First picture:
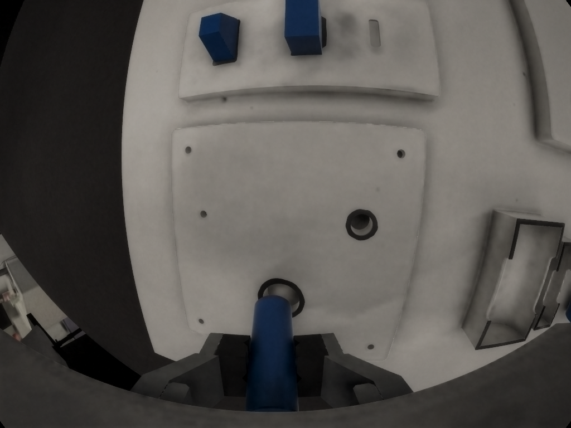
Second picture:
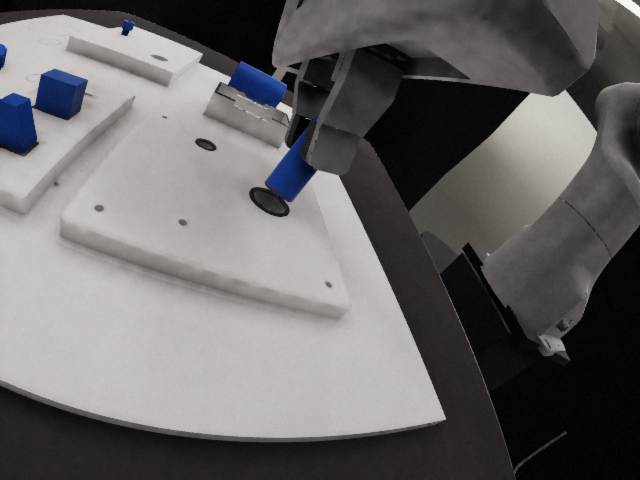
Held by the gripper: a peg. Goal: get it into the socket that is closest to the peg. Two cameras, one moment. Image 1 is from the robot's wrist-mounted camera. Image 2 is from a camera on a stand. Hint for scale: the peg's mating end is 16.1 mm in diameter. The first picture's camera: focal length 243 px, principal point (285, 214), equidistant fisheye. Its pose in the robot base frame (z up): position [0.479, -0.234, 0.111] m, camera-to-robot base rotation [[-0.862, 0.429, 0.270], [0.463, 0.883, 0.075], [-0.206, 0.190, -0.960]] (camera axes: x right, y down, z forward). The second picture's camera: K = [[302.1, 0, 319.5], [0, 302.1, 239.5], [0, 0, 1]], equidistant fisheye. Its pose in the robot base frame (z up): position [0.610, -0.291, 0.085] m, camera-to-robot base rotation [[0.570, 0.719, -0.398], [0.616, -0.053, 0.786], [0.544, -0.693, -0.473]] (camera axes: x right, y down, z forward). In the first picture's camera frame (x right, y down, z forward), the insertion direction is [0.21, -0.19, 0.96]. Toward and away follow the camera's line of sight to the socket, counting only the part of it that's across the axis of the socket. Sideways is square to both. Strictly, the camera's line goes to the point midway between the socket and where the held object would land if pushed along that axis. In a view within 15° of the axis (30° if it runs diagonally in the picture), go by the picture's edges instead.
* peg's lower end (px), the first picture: (272, 308)
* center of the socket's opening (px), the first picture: (280, 300)
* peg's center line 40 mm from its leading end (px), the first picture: (272, 389)
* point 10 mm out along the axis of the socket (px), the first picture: (275, 311)
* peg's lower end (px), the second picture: (277, 192)
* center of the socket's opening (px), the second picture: (269, 201)
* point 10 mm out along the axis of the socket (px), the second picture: (280, 185)
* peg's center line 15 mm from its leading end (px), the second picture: (297, 167)
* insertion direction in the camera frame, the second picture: [-0.54, 0.69, 0.47]
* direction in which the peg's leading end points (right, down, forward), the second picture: [-0.62, 0.76, 0.19]
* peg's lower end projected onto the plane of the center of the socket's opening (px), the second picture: (270, 203)
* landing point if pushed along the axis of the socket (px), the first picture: (276, 300)
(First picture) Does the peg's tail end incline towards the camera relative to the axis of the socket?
no
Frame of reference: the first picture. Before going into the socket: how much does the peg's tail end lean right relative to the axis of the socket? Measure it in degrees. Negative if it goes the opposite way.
17
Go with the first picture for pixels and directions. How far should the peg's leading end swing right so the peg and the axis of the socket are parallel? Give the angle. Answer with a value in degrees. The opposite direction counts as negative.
17
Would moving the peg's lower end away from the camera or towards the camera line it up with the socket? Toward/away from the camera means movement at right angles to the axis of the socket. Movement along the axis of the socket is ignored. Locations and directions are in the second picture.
away
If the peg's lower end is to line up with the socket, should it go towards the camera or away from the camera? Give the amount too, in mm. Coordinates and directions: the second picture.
away, 1.8 mm
